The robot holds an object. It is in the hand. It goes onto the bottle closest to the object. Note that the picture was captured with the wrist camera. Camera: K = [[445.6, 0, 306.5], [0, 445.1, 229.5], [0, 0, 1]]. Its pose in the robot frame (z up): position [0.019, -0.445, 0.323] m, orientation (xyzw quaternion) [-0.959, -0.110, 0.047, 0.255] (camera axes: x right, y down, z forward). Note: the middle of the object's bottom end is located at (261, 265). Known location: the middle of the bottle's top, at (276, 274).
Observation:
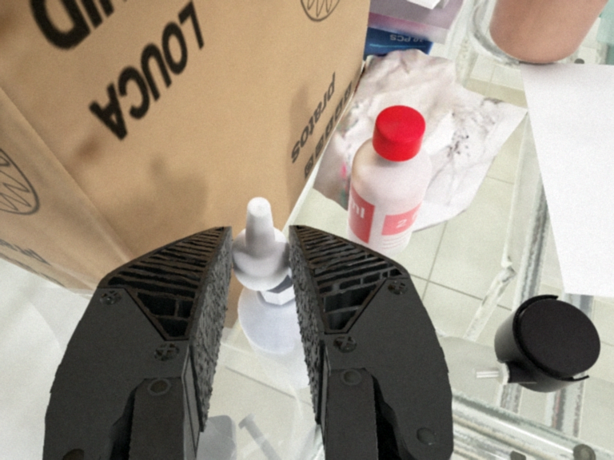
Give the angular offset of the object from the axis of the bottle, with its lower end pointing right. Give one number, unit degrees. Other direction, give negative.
-5

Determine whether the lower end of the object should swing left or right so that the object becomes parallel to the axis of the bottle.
right

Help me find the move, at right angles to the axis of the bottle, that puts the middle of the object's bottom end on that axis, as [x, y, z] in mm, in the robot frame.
[4.9, -0.2, 0.0]

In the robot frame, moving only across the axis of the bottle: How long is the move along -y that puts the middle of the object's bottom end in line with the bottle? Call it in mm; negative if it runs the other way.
0.2

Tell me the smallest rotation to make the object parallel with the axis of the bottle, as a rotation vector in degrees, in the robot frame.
[-2, -7, 0]

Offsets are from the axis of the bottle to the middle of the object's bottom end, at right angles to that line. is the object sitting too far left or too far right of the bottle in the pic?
too far left

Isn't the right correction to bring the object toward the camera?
Yes

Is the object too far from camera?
Yes

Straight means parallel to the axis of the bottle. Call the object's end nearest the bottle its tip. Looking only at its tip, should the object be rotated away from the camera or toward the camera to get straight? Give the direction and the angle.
Toward the camera, 5°

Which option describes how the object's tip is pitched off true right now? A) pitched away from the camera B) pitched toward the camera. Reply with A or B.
A
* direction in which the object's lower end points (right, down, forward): [-0.07, 0.45, 0.89]
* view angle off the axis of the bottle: 25°
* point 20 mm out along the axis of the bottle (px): (270, 248)
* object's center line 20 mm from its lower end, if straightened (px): (253, 237)
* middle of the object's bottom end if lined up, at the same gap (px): (274, 268)
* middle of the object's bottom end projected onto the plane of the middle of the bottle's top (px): (263, 271)
